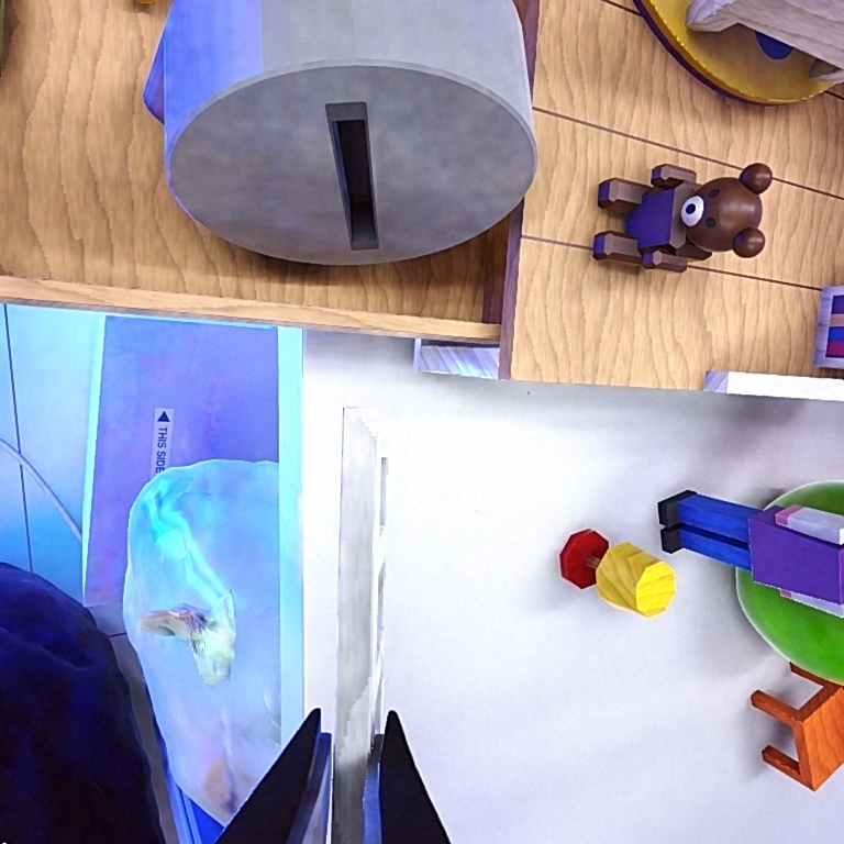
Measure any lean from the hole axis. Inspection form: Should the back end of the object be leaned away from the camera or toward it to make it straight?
The back end should be leaned 6° toward the camera.

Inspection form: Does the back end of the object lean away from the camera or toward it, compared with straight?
The back end leans 6° away from the camera.

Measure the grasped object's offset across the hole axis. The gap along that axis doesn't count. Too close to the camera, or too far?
Too close.

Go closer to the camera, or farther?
Farther.

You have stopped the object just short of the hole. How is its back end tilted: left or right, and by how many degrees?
Left, 5°

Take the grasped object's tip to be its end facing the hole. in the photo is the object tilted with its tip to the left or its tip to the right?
right
